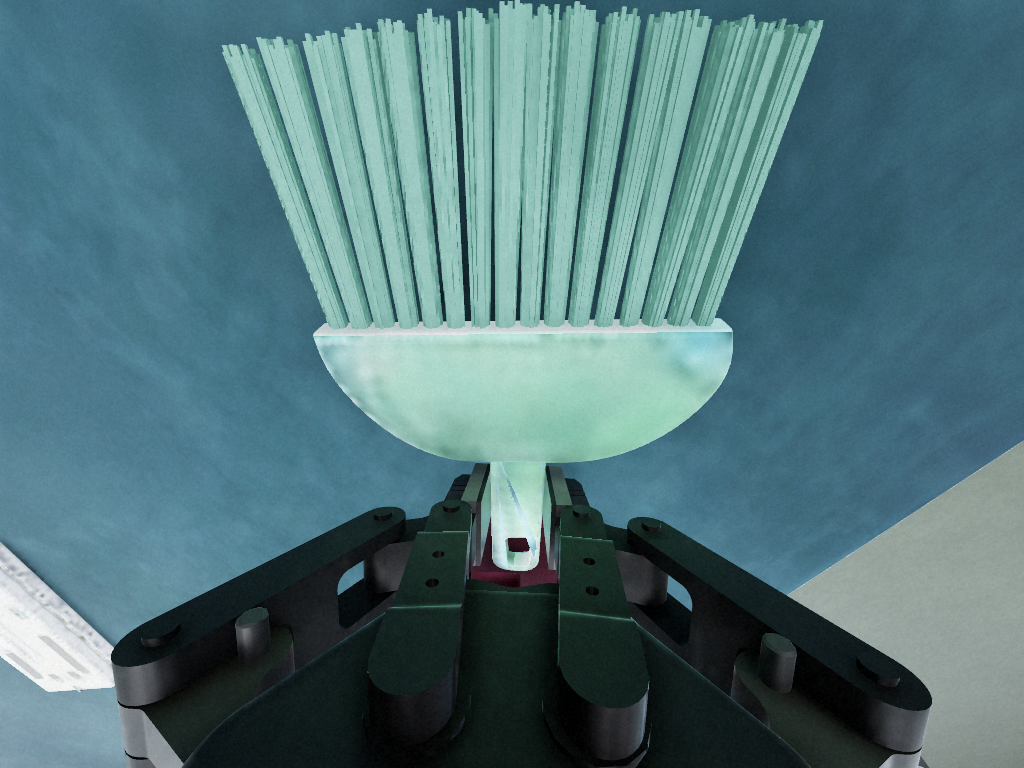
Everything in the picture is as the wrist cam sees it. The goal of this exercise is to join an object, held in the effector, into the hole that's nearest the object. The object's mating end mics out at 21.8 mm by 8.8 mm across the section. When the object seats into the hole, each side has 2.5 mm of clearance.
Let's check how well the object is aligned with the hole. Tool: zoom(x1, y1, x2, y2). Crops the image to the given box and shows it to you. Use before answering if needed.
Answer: zoom(390, 410, 610, 630)
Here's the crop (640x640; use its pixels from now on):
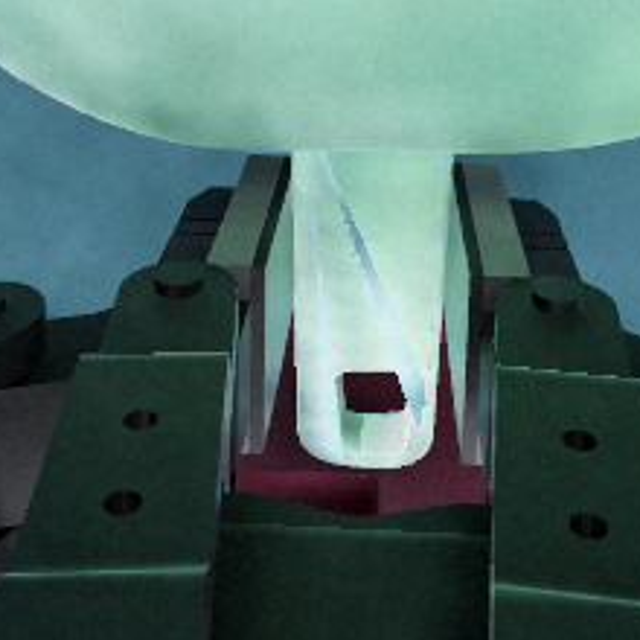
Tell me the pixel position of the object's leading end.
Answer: x=367, y=446
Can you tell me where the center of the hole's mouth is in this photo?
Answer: x=295, y=510
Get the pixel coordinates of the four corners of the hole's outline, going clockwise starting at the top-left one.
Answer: x=216, y=470, x=379, y=473, x=380, y=553, x=205, y=549
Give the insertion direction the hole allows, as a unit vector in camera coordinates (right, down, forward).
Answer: [-0.02, 0.90, 0.43]
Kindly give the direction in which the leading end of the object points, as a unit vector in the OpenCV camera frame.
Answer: [-0.01, 0.83, 0.55]
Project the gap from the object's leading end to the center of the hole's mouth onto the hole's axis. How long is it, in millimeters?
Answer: 1.0 mm
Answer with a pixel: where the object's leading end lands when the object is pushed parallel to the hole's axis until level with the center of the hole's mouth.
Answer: x=366, y=450
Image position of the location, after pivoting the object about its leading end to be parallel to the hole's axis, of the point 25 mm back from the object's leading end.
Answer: x=371, y=336
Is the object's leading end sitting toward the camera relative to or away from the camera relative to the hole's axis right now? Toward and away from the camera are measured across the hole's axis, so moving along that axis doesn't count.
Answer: away
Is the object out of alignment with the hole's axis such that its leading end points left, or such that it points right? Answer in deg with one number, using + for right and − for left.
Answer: 1
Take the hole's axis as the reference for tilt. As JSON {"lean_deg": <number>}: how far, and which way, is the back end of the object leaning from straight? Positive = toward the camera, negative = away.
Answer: {"lean_deg": 8}
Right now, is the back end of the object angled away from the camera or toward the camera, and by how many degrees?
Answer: Toward the camera, 8 degrees
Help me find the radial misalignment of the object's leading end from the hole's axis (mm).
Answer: 15.9
